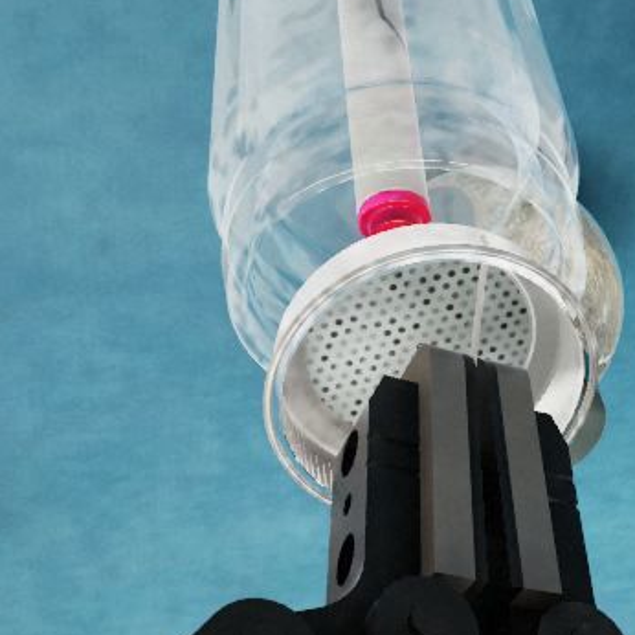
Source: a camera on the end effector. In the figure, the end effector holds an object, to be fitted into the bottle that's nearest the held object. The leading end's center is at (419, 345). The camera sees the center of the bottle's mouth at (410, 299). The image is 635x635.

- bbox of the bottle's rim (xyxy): [244, 171, 571, 403]
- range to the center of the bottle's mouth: 18.6 cm
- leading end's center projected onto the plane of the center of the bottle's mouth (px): (414, 301)
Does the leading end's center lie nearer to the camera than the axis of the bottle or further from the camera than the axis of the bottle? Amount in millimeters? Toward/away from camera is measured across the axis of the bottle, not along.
0.6 mm further
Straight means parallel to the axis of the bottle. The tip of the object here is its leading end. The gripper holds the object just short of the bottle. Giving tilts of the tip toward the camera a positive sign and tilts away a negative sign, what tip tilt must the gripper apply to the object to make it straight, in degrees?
+12°
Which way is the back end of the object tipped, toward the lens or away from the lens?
Toward the lens
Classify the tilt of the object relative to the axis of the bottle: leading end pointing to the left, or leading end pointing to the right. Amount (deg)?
7 degrees left
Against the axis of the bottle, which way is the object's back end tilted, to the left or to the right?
right
